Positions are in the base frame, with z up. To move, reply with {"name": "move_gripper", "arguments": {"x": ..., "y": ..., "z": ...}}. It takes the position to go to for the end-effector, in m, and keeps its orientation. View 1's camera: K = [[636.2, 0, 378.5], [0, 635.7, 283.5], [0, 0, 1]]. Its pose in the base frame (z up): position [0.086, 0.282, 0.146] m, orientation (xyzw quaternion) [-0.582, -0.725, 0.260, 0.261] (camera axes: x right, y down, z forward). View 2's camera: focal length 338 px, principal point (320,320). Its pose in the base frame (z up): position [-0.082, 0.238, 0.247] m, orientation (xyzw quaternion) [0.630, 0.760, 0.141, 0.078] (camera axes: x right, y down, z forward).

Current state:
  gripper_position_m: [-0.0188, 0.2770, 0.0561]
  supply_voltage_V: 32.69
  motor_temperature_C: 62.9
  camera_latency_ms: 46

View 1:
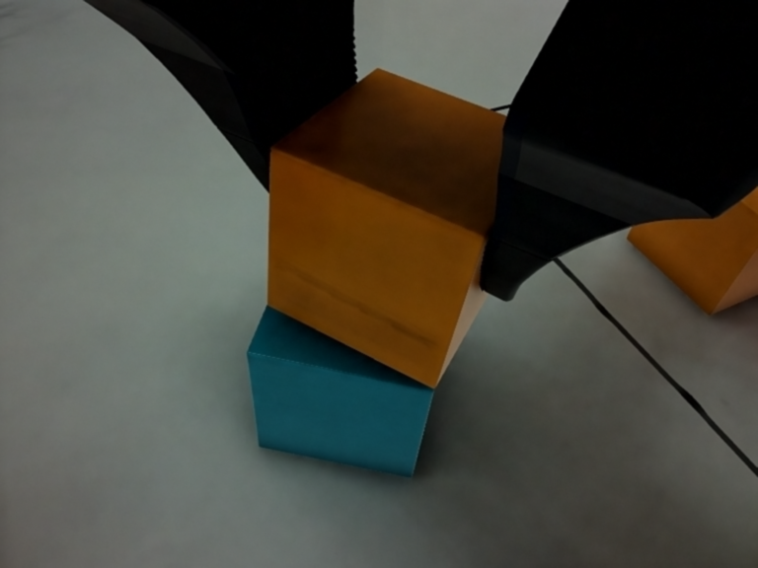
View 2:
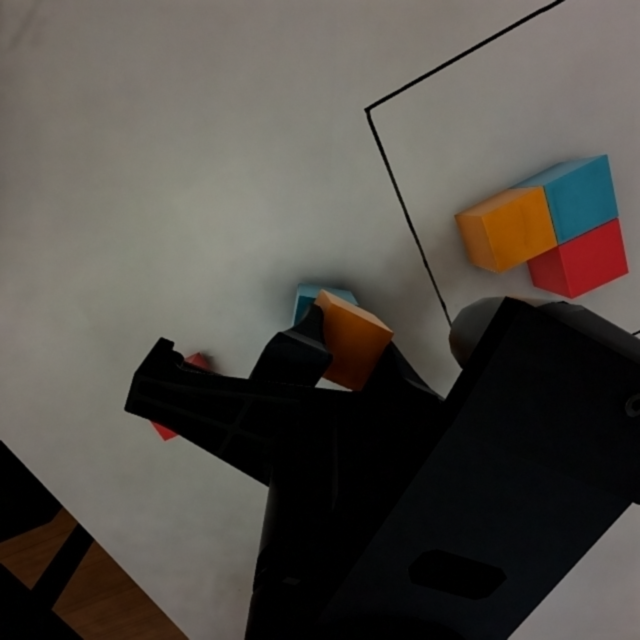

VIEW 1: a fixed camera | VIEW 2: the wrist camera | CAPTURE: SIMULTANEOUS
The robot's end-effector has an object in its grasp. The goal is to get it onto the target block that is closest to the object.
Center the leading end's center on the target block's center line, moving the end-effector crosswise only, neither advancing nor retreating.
{"name": "move_gripper", "arguments": {"x": -0.0161, "y": 0.2706, "z": 0.0561}}

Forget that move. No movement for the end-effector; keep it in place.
{"name": "move_gripper", "arguments": {"x": -0.0188, "y": 0.2770, "z": 0.0561}}
